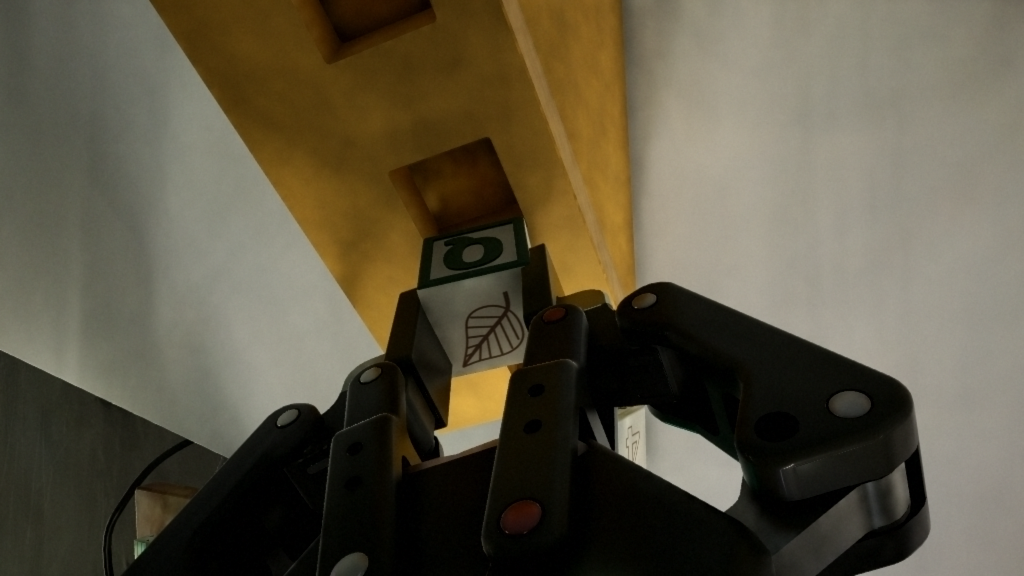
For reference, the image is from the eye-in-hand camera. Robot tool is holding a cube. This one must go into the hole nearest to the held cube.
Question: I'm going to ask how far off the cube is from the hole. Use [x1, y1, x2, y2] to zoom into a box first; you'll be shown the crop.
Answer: [360, 40, 660, 340]
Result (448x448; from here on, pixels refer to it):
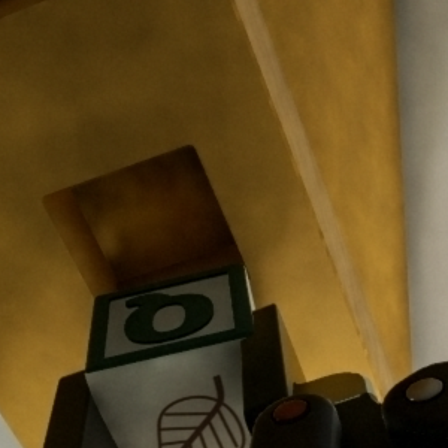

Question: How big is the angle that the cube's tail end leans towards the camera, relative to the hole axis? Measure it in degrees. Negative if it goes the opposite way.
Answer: +8

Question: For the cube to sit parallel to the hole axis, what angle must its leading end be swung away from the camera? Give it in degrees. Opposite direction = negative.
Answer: -8

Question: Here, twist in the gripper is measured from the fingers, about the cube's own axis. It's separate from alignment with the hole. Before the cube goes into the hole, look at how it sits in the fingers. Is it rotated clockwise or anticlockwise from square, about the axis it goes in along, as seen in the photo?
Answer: It's rotated clockwise from square.

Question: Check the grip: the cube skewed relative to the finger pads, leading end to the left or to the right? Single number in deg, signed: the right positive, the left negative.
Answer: 0

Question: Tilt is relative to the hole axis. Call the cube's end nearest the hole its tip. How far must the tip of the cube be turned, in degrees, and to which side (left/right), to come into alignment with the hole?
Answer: 3 degrees, right

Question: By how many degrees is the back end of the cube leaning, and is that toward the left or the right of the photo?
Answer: 3°, toward the right.

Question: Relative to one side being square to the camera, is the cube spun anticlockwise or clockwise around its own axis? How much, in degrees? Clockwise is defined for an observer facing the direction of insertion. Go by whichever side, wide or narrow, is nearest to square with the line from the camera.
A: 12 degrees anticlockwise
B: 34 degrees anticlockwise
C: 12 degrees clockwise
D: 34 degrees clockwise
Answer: A

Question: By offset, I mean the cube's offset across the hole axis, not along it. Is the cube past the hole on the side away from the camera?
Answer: Yes

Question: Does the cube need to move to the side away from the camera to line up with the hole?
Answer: No

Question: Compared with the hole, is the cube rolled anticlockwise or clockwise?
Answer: Clockwise

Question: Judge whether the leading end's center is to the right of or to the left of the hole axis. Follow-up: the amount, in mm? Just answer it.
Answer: 10.4 mm right

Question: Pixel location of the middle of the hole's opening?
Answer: (148, 240)

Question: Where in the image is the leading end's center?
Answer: (186, 343)

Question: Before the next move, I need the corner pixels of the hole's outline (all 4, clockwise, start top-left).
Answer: (38, 197), (192, 143), (253, 281), (109, 326)

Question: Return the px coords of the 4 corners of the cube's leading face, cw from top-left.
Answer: (92, 294), (243, 259), (274, 388), (133, 420)

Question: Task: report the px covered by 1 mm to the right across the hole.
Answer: 4.9

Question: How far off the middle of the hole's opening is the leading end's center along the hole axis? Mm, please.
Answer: 15.5 mm

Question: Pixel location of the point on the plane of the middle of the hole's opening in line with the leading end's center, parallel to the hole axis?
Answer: (190, 300)

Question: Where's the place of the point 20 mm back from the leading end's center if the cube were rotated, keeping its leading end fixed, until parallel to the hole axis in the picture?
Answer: (180, 405)

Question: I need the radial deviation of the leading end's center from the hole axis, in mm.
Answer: 16.8
